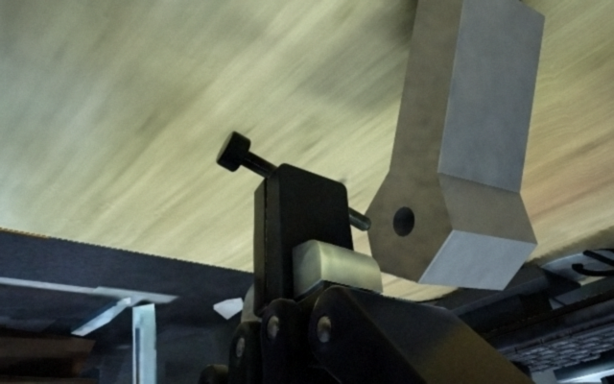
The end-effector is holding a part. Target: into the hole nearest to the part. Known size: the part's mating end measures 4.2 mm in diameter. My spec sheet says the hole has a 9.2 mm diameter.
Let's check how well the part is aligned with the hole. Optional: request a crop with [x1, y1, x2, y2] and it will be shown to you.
[320, 170, 430, 280]
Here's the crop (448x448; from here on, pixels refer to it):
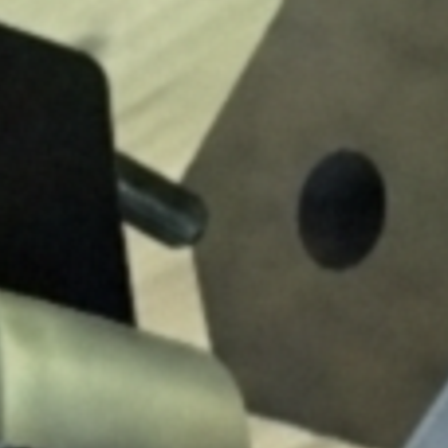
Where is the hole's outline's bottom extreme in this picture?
(331, 271)
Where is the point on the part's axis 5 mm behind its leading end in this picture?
(138, 196)
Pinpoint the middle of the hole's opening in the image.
(340, 209)
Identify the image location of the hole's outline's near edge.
(385, 216)
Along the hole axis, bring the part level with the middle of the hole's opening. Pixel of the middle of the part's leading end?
(344, 250)
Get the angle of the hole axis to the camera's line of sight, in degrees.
46.0°
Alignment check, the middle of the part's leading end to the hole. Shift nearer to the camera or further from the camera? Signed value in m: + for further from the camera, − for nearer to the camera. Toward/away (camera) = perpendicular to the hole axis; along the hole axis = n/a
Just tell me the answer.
0.0011
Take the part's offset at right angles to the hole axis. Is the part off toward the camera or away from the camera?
toward the camera
